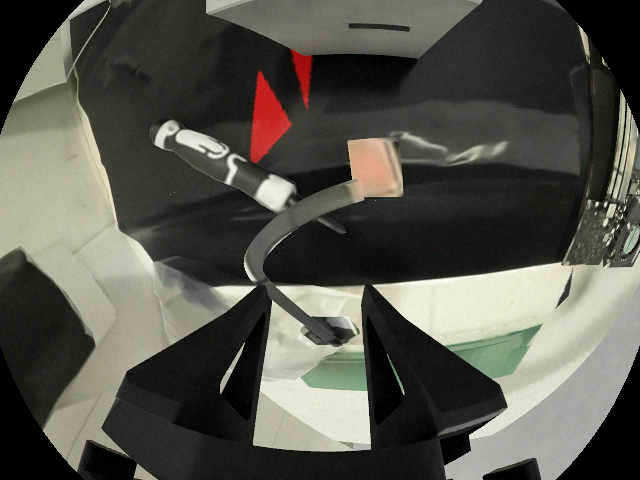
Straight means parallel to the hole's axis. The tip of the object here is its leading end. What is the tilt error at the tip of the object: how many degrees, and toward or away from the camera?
7° toward the camera
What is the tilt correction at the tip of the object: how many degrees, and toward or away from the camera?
7° away from the camera
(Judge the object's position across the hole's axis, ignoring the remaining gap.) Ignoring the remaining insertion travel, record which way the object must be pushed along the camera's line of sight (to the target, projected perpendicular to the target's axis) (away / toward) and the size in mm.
Away, 4.2 mm
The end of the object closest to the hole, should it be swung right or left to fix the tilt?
It should be swung left.
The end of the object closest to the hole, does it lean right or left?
It leans right.
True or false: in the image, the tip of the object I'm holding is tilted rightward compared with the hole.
True
